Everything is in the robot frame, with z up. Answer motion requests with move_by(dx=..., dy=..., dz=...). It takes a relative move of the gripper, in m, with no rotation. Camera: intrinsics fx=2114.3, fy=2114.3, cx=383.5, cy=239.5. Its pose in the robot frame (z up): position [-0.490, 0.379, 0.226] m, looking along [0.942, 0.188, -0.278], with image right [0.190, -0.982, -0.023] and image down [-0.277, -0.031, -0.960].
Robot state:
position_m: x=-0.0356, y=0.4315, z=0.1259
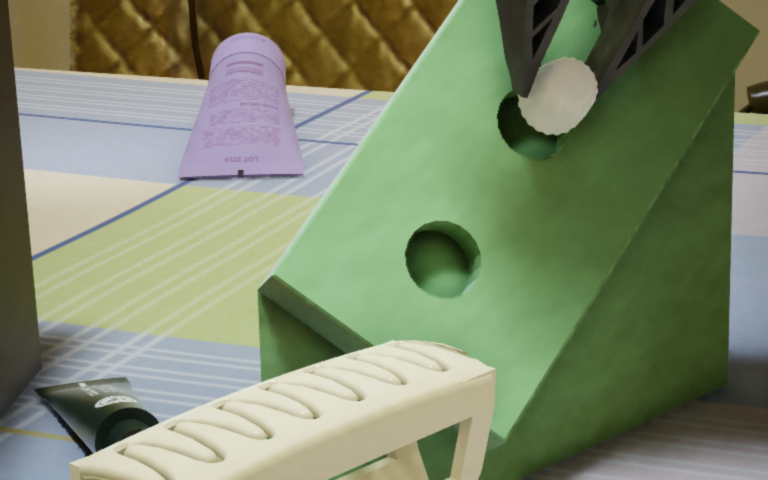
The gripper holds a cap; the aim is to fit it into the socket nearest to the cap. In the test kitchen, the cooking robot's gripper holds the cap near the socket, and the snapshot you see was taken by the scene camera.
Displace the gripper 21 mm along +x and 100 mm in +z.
move_by(dx=0.0210, dy=0.0000, dz=0.1000)
